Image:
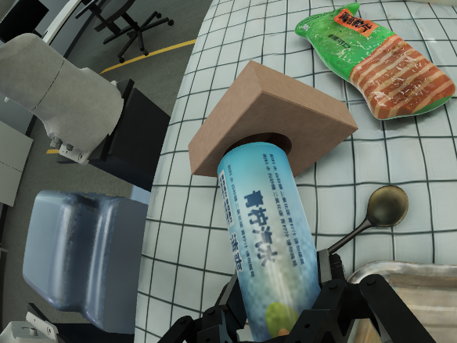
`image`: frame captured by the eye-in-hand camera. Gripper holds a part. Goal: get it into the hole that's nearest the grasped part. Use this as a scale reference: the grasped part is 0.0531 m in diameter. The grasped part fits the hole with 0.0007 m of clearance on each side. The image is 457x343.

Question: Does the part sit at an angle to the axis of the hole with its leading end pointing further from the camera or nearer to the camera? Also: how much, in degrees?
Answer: 0°
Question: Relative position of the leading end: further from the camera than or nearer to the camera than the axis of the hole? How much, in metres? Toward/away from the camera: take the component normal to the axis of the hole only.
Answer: 0.000 m
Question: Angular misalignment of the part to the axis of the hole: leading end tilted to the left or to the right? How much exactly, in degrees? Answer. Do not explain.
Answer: Right, 1°
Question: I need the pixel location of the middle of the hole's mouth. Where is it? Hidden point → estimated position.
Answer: [257, 154]
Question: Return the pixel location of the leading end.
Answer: [250, 159]
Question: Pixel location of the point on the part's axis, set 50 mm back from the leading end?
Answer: [266, 222]
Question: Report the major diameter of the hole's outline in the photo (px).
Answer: 71 px
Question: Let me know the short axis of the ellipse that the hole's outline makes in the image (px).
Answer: 36 px
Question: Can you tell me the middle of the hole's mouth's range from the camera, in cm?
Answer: 20.0 cm
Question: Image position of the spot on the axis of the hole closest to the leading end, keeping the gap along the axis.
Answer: [258, 157]
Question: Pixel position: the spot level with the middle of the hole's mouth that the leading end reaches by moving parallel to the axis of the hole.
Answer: [250, 156]
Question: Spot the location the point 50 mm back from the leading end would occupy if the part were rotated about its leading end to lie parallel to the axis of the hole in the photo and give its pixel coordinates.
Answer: [267, 221]
